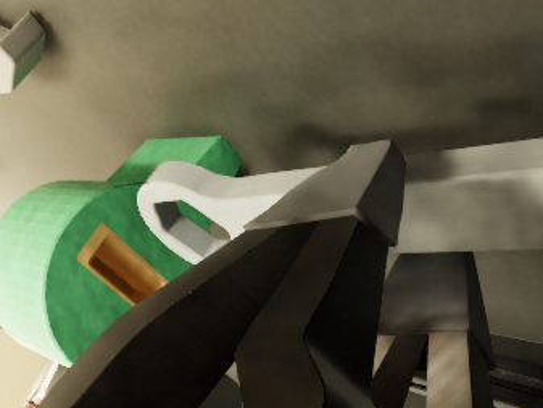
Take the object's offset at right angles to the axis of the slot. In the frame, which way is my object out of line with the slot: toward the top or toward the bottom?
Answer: top
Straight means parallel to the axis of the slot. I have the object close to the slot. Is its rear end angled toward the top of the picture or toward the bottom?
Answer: Top
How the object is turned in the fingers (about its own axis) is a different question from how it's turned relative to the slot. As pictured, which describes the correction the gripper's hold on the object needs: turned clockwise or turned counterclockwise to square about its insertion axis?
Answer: It needs to be turned counterclockwise.
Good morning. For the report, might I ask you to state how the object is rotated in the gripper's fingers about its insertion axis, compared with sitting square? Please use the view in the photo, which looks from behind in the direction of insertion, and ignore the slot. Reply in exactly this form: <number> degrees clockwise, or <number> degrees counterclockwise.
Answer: 4.7 degrees clockwise
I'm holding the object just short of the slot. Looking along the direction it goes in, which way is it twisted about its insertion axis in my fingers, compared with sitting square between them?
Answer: Clockwise
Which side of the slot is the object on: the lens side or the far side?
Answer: the lens side
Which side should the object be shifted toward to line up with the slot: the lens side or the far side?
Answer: the far side
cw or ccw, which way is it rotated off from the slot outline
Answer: cw
